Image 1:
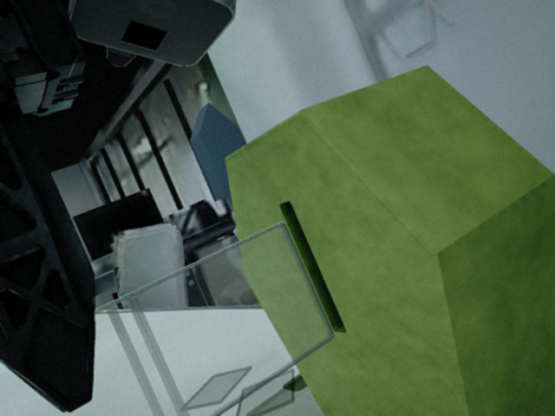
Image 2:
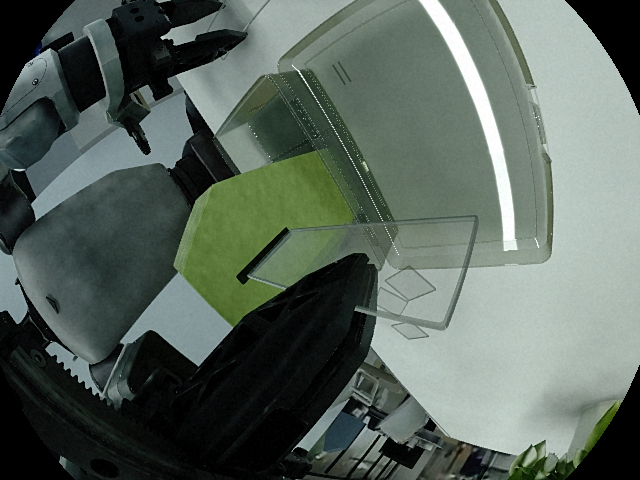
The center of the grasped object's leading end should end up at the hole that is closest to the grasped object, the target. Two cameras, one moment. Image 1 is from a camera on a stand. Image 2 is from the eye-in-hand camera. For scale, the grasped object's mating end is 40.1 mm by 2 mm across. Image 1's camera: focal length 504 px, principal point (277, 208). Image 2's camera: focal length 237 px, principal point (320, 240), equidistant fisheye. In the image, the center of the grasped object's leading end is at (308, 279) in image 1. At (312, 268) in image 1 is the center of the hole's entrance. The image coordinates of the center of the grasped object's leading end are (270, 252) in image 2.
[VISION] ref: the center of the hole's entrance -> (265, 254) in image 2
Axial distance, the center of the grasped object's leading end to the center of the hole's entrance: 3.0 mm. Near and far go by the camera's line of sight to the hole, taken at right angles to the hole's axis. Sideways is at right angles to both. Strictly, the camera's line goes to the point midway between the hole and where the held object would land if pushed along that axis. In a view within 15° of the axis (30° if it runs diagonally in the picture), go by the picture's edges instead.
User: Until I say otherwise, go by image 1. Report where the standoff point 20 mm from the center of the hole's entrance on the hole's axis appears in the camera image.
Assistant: (262, 296)
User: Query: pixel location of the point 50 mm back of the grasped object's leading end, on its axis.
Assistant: (166, 360)
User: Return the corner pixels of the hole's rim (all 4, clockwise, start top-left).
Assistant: (278, 204), (289, 200), (347, 333), (334, 331)
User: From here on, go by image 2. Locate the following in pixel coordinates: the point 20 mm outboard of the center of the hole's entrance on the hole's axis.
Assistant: (282, 256)
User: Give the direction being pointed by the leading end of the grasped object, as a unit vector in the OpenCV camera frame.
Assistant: [-0.63, 0.01, 0.78]
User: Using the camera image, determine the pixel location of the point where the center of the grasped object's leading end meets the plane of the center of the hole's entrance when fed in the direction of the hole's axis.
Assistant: (268, 252)
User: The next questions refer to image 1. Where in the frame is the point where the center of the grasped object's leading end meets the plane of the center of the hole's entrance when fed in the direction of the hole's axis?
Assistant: (315, 275)
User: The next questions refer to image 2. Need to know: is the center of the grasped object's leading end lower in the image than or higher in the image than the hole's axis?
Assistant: Higher
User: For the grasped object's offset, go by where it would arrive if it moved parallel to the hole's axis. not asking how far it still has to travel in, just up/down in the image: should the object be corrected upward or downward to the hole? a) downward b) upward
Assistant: a
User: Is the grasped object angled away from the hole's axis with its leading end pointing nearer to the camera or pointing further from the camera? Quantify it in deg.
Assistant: Further, 1°
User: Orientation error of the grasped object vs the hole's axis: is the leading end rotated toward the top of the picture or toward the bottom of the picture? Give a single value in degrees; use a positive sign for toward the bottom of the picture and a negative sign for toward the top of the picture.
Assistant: 0
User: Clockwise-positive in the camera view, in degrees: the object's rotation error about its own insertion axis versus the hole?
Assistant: -2°
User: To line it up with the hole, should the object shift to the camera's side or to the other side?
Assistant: the camera's side
